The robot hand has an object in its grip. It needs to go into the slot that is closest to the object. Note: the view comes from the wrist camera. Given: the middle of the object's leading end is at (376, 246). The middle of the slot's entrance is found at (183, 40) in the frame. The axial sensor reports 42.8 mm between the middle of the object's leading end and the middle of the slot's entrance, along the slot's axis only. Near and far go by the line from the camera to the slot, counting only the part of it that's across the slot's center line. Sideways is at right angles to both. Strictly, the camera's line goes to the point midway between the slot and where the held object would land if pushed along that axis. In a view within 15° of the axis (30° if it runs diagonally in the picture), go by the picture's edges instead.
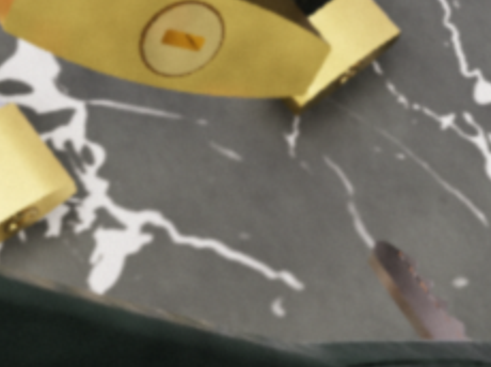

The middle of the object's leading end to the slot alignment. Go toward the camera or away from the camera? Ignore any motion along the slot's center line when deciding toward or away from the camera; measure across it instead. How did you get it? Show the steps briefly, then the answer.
Leading end at (376, 246), slot at (183, 40)
Gap along the axis ≈ 42.8 mm
Pushed straight in, it lands at (222, 42)
Its miss has a component of 24.2 px away from the camera
Scale that way ≈ 5.77 px/mm
Offset = 24.2 / 5.77 = 4.2 mm
=> toward
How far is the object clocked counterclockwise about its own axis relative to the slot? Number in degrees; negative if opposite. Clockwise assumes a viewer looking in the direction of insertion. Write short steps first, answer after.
Across its leading end, its midline runs from (363, 247) to (389, 245)
Matched to the slot, that would run from (365, 245) to (388, 247)
So it's rolled about 14° counterclockwise
=> 14
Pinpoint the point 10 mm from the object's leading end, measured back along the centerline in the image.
(418, 304)
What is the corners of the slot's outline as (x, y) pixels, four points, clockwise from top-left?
(166, 28), (206, 37), (199, 52), (159, 43)
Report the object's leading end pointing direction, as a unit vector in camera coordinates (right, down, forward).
[-0.49, -0.62, 0.61]
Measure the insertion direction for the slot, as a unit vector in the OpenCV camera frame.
[-0.52, -0.63, 0.58]
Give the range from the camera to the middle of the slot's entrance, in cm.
16.7 cm
